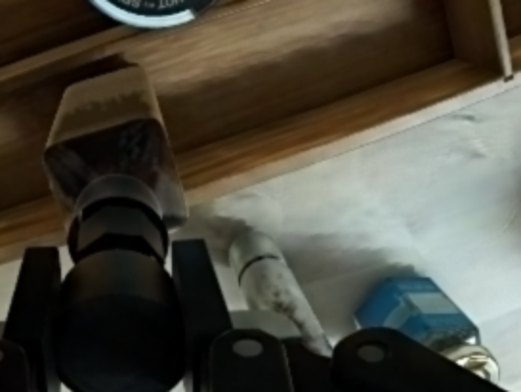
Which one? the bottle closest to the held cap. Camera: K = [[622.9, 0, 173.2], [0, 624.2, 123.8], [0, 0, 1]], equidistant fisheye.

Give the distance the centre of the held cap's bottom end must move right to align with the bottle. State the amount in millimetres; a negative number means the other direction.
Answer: 0.2
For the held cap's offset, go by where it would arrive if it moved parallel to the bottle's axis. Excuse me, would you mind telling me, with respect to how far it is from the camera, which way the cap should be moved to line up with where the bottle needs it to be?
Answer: Nearer the camera
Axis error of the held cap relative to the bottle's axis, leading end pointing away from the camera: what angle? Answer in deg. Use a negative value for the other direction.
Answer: 0
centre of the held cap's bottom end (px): [118, 301]
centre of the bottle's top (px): [119, 273]
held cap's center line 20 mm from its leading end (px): [120, 357]
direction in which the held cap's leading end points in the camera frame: [-0.09, -0.27, 0.96]
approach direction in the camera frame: [-0.09, -0.27, 0.96]
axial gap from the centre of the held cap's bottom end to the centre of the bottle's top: 9.7 mm
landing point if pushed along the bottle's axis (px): [118, 279]
